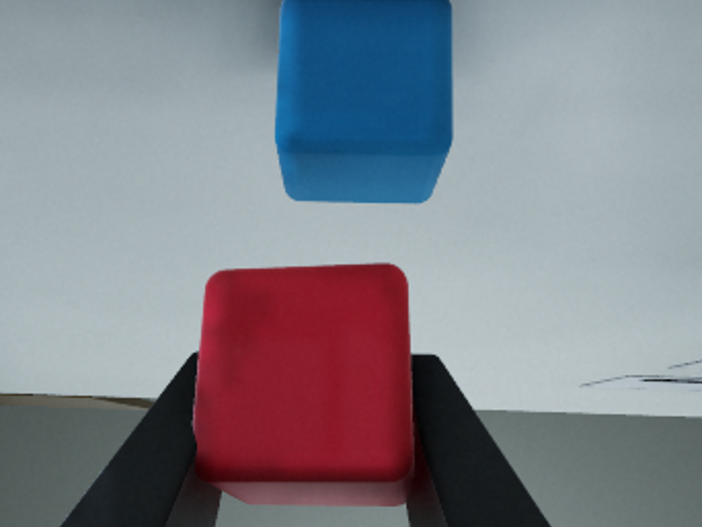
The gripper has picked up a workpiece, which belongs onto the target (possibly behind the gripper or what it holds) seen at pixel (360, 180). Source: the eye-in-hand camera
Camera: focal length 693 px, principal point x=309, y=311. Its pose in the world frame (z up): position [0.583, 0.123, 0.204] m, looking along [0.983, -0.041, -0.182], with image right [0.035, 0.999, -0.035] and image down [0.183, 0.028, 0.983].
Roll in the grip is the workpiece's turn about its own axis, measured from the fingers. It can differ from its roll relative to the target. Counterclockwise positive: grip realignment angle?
-7°
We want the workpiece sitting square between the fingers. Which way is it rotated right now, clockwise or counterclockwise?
Right now it's rotated counterclockwise, by 7°.
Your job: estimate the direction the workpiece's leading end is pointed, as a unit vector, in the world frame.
[0.20, -0.02, -0.98]
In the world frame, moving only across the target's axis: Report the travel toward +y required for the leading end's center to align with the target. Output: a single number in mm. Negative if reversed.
6.0
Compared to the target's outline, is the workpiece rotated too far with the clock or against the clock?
against
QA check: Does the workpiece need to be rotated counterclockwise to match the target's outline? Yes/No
No
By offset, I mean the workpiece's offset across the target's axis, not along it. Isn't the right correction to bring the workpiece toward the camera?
No
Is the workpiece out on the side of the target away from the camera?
No
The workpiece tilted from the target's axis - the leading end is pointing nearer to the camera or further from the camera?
Further
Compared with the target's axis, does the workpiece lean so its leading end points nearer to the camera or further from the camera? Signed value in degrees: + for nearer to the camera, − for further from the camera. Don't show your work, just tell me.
-12
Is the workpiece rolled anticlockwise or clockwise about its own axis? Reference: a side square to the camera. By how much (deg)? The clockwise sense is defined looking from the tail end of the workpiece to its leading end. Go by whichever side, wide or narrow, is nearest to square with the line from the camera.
Anticlockwise, 8°
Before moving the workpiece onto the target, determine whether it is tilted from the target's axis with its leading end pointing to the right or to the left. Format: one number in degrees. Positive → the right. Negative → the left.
-1
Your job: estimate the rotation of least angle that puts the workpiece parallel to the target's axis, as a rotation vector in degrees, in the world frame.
[1, 12, 0]
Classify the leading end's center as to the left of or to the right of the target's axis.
Left
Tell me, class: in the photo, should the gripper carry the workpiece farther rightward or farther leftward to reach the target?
It should carry it farther rightward.
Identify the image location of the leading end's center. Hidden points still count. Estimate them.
x=316, y=300
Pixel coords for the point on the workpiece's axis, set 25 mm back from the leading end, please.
x=312, y=486
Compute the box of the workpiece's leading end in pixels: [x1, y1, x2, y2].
[204, 254, 407, 335]
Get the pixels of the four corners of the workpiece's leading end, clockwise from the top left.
x=204, y=263, x=404, y=254, x=407, y=331, x=250, y=335
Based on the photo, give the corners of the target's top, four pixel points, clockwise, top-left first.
x=276, y=147, x=451, y=150, x=428, y=207, x=287, y=204
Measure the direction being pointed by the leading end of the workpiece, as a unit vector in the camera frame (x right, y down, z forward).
[0.03, -0.93, 0.38]
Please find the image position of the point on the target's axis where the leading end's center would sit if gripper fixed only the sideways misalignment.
x=357, y=319
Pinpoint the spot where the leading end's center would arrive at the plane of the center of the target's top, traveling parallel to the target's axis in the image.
x=322, y=144
